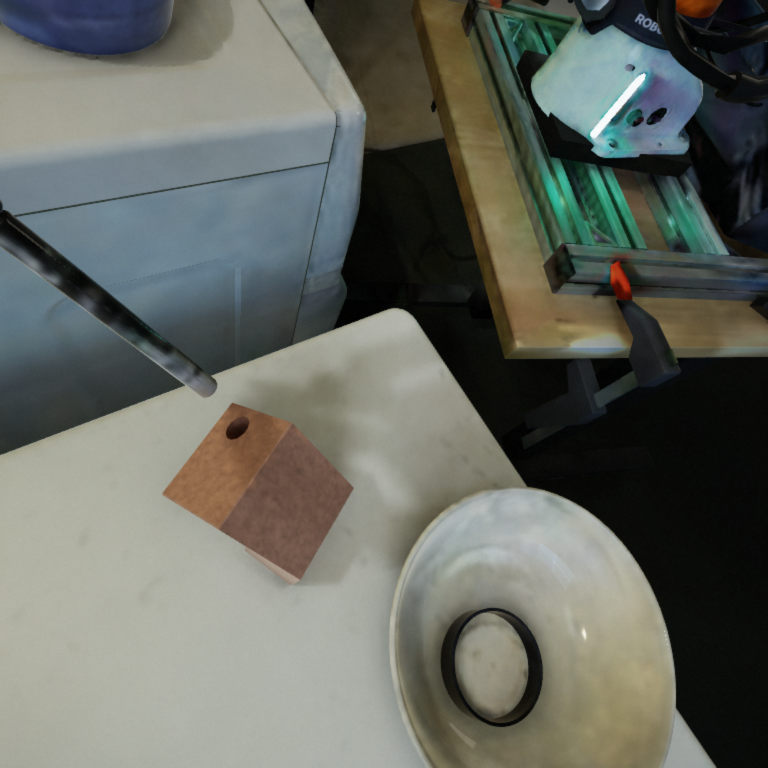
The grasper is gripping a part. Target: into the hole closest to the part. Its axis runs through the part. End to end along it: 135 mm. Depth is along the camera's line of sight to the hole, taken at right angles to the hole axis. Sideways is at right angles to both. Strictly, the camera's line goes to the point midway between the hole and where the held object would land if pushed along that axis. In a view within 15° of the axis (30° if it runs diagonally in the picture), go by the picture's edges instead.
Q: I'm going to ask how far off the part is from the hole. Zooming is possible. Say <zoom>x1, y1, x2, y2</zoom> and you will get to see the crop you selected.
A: <zoom>130, 330, 260, 460</zoom>
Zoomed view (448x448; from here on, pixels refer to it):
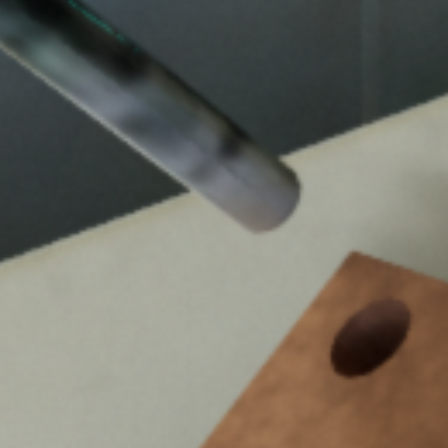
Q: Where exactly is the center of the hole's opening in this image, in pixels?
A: [370, 337]
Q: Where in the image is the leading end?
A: [276, 206]
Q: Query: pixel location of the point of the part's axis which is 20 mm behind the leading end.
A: [147, 106]
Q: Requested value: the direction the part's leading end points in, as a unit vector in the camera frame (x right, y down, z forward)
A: [0.39, 0.53, 0.75]
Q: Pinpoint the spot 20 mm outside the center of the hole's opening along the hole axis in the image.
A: [260, 238]
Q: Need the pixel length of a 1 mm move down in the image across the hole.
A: 8.9
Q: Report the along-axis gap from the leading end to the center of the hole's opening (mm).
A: 17.8
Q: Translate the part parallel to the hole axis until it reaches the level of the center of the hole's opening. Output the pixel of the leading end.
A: [371, 294]
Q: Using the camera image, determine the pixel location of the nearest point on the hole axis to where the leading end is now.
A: [273, 249]
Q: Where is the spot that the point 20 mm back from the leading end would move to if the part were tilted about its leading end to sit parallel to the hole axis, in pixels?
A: [154, 92]
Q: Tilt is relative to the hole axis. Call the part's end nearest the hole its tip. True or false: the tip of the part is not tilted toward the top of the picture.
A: False
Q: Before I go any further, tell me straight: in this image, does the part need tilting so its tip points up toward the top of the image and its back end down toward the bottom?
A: No
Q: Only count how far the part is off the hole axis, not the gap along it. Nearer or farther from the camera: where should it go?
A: nearer
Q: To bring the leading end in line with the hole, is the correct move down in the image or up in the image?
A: Down
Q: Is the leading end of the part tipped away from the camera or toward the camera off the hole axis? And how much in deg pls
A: 3° away
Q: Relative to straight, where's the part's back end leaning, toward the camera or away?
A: It's leaning toward the camera.
